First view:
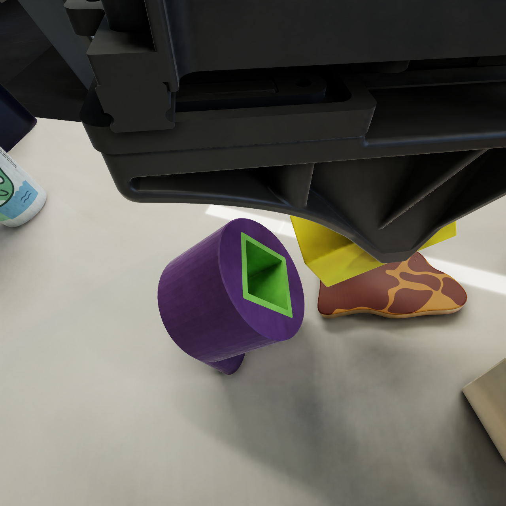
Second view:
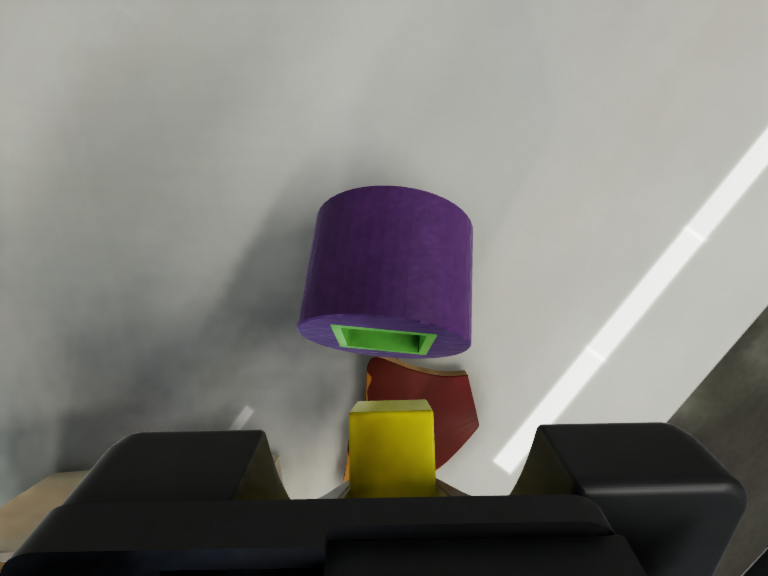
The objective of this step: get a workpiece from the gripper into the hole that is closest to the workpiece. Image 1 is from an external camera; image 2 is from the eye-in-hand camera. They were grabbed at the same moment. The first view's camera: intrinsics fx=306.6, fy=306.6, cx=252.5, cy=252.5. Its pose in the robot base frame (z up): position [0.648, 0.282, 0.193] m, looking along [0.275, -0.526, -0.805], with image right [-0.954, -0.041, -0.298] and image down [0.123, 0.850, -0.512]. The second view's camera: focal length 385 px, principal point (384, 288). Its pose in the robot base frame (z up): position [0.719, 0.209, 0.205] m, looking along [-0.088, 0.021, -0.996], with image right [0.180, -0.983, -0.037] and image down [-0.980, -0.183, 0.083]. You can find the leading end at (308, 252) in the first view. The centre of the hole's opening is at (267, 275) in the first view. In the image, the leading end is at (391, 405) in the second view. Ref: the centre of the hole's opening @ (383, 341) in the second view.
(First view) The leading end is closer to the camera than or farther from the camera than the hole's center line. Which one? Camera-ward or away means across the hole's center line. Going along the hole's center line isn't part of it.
Farther
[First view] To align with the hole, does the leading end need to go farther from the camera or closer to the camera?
Closer
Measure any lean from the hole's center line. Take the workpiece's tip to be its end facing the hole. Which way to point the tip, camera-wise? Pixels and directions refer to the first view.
Away from the camera.
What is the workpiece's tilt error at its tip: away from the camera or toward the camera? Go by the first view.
The tip is off by 14° toward the camera.
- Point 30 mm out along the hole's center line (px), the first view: (316, 251)
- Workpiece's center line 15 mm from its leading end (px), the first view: (336, 238)
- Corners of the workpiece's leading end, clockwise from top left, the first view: (288, 215), (311, 242), (327, 288), (304, 264)
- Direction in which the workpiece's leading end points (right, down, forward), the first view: [-0.84, 0.42, 0.34]
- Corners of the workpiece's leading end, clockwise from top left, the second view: (357, 400), (426, 399), (433, 410), (348, 412)
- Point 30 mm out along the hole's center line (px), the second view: (375, 423)
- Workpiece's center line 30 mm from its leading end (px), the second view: (394, 490)
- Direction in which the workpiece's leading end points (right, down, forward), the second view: [-0.03, -0.99, 0.16]
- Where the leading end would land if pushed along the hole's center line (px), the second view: (396, 345)
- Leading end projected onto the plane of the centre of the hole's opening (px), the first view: (272, 269)
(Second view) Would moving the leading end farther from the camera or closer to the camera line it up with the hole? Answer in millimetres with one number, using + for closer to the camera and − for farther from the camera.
+5.0
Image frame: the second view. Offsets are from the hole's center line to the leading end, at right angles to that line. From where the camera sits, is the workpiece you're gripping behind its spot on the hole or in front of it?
Behind
